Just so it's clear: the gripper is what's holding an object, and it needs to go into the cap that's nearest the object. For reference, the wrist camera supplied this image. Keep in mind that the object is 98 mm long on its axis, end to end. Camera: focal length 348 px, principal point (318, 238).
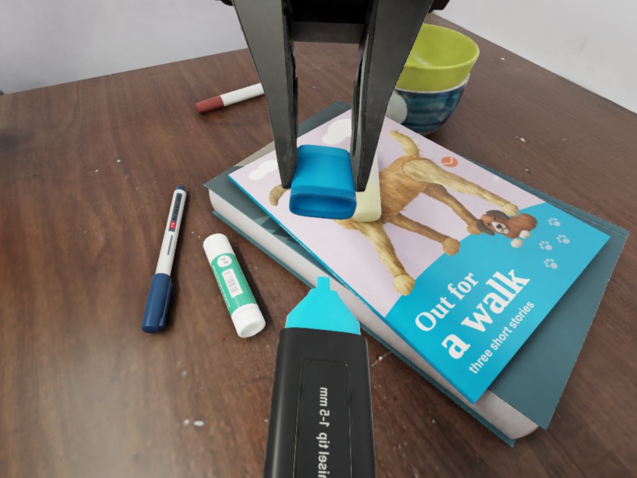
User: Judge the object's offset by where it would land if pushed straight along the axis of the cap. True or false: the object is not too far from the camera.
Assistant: False

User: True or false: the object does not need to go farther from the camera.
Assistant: True

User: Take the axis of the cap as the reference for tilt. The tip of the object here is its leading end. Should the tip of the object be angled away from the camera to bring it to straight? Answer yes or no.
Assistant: no

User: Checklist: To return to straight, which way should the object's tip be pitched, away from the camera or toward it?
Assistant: The tip should be pitched 7° toward the camera.
